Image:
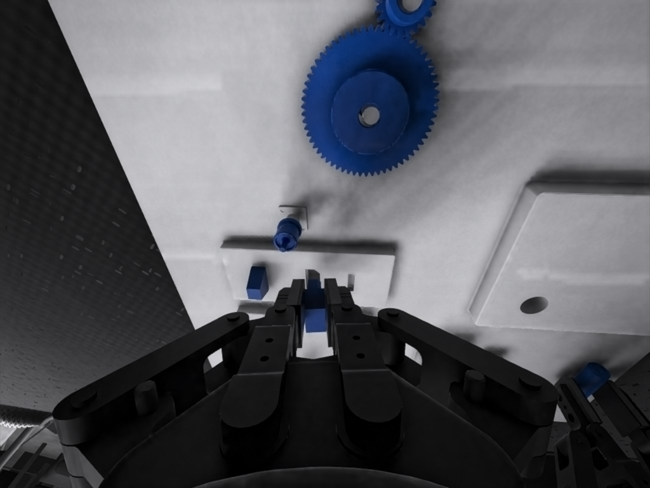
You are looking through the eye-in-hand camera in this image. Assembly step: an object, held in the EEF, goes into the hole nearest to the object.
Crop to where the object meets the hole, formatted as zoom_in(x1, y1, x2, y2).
zoom_in(260, 220, 360, 320)
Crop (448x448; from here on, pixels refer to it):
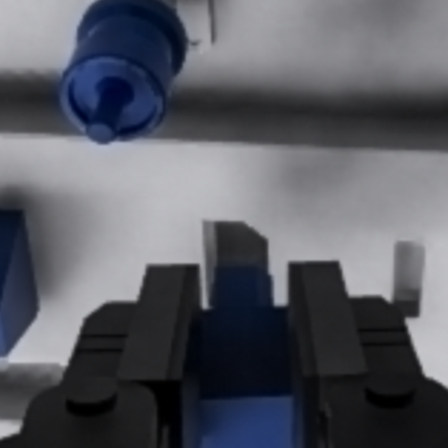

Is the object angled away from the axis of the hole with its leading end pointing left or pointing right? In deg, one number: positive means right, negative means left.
-6.8

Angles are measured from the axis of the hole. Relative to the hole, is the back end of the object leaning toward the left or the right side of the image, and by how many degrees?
Toward the right side, 6.8 degrees

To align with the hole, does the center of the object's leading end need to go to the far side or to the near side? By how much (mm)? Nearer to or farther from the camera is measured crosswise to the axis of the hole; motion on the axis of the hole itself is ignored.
5.8 mm to the far side

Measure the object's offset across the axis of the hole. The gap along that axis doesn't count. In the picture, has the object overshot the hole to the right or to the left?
It has overshot to the right.

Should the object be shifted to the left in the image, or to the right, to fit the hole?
It should be shifted to the left.

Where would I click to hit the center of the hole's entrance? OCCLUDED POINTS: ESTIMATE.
[235, 267]

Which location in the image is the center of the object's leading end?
[246, 307]

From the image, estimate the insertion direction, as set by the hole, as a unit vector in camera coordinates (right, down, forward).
[0.08, -0.58, 0.81]

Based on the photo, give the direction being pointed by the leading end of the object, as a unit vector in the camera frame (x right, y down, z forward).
[-0.04, -0.59, 0.81]

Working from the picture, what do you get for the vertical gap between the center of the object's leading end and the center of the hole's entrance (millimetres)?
14.0

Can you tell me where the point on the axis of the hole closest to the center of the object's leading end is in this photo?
[224, 332]

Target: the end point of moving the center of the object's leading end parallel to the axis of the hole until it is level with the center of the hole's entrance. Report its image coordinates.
[255, 243]
